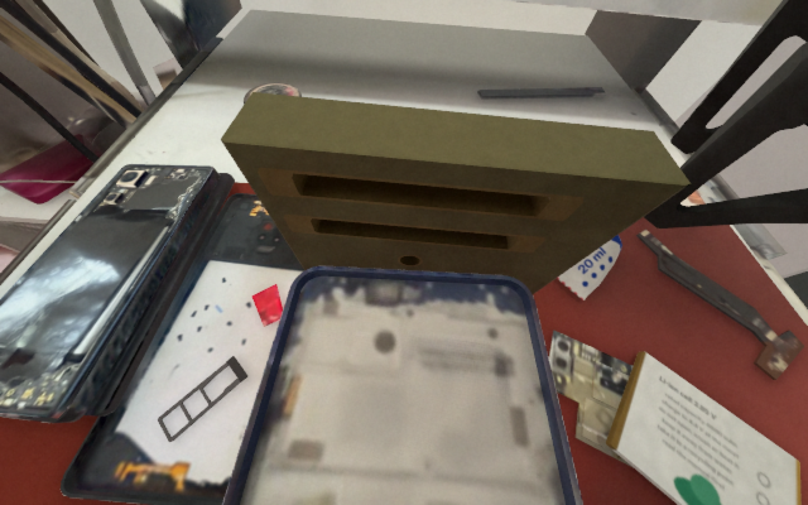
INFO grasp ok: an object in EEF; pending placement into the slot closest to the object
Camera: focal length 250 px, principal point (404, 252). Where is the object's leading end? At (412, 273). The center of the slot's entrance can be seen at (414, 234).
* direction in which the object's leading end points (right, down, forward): [0.05, -0.85, 0.53]
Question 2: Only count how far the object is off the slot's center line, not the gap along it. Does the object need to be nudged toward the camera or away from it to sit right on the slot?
Away from it
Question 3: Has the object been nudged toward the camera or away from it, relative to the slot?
Toward it
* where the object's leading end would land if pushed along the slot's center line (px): (414, 231)
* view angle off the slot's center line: 56°
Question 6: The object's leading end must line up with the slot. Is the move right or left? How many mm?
0.1 mm left
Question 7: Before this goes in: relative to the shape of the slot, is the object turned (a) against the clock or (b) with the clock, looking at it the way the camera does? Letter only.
a
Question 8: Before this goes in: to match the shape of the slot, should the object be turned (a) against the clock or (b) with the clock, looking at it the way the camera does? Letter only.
b
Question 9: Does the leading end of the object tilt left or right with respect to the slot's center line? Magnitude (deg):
1° left
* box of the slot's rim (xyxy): [309, 218, 520, 249]
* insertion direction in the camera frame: [0.07, -0.86, 0.50]
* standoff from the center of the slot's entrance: 17.7 mm
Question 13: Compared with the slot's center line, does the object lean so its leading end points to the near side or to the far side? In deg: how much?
1° to the far side
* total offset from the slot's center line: 2.3 mm
